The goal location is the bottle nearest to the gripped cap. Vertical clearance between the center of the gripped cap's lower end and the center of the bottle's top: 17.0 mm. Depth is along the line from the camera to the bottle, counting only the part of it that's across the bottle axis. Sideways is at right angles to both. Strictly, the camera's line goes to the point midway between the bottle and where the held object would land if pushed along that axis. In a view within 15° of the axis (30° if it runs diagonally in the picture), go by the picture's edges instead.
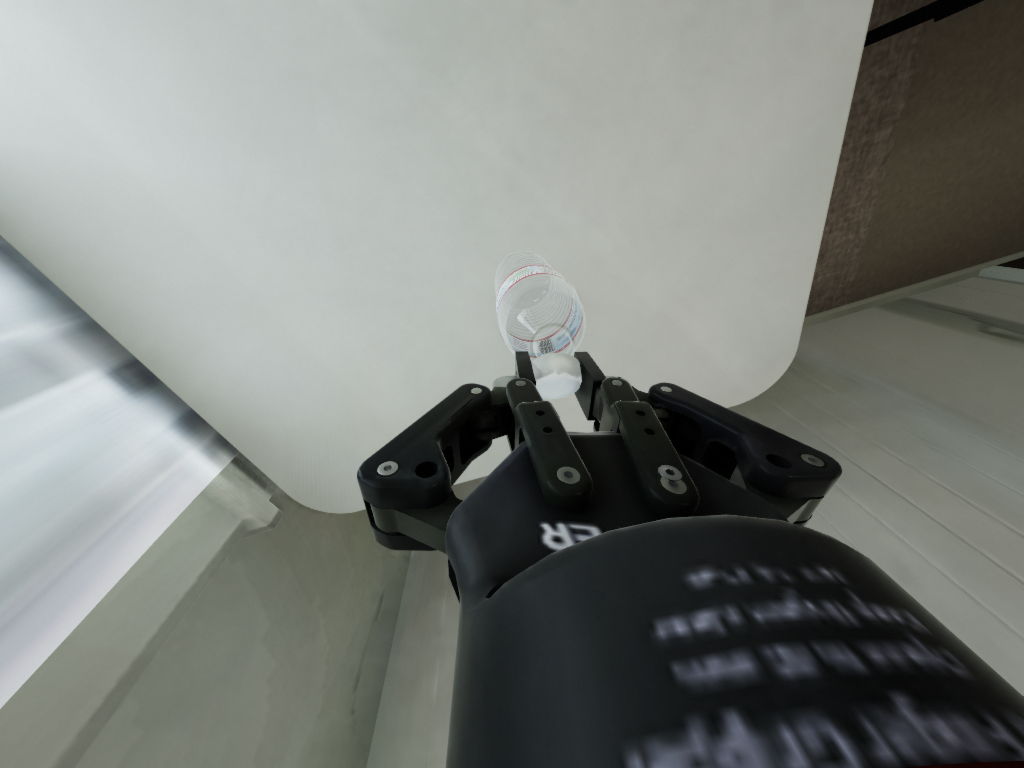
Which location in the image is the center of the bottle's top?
[555, 352]
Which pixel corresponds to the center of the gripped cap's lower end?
[552, 368]
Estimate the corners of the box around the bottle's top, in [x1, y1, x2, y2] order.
[536, 334, 574, 369]
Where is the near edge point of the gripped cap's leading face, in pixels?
[543, 354]
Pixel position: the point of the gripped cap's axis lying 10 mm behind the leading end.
[555, 384]
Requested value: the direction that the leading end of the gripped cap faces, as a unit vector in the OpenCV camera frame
[-0.04, -0.84, 0.53]
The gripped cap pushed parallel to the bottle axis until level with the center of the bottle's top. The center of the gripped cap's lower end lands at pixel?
[547, 354]
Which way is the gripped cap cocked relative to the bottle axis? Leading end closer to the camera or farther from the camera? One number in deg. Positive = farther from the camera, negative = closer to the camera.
-24
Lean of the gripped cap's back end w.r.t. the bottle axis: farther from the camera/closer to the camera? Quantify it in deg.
24° farther
